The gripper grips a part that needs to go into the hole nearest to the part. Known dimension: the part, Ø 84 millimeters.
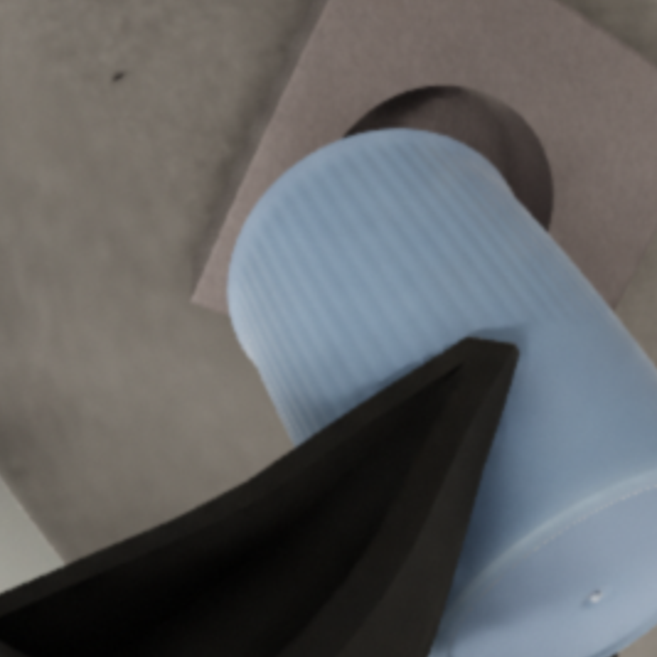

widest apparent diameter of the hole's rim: 249 px
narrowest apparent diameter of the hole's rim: 227 px
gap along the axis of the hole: 44 mm
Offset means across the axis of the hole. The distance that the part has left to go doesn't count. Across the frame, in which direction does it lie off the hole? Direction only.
left
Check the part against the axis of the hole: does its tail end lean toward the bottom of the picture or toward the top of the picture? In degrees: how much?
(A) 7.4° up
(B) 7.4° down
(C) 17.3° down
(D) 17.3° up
B
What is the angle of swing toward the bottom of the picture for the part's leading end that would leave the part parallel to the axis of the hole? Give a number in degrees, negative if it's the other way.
7.4
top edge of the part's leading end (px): (391, 127)
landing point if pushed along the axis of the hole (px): (351, 230)
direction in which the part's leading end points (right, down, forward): [-0.29, -0.40, 0.87]
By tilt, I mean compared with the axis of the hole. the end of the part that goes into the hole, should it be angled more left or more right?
right
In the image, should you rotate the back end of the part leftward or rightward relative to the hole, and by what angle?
Leftward, 4.1°
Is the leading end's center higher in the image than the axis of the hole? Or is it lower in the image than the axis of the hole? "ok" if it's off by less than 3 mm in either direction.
lower
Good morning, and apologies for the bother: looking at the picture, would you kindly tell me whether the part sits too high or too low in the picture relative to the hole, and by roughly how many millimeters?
Too low, by 4 mm
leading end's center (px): (383, 278)
